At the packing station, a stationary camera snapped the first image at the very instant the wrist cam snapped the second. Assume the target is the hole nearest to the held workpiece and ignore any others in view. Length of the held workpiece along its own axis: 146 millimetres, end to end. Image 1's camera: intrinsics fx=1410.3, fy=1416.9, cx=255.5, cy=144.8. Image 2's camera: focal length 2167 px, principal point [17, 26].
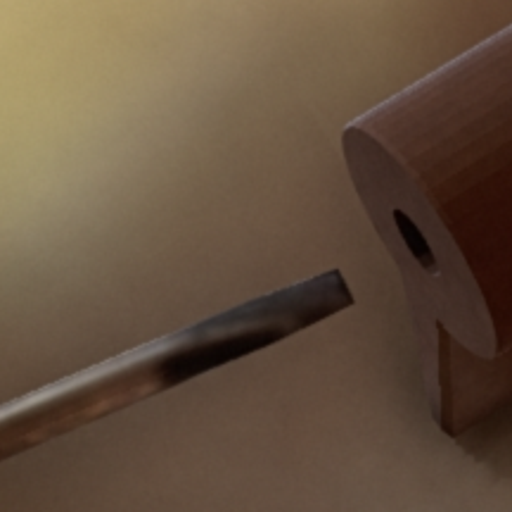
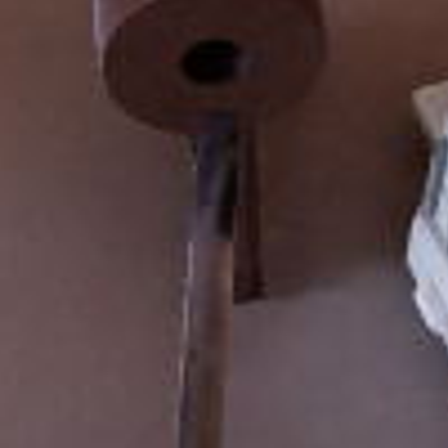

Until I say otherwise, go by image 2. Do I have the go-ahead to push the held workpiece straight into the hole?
Not yet. Tilt the held workpiece's back end 8° to the right and 3° further from the camera, pivoting on its leading end. Then slide it straight in.
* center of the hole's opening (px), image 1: [416, 242]
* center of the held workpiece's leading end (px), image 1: [346, 285]
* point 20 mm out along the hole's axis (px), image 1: [244, 350]
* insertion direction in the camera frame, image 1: [0.85, -0.50, 0.17]
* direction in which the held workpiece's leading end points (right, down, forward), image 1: [0.92, -0.37, 0.14]
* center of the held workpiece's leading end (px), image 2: [221, 113]
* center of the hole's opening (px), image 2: [214, 62]
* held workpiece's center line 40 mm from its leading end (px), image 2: [202, 396]
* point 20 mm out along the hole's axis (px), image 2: [231, 194]
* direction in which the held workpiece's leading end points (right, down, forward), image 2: [0.11, -0.69, 0.71]
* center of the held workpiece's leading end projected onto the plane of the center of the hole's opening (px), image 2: [214, 60]
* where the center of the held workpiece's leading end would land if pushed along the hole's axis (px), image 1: [416, 241]

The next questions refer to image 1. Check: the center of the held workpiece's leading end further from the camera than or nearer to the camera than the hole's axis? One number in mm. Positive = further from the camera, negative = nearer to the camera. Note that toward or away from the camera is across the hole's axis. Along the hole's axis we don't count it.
0
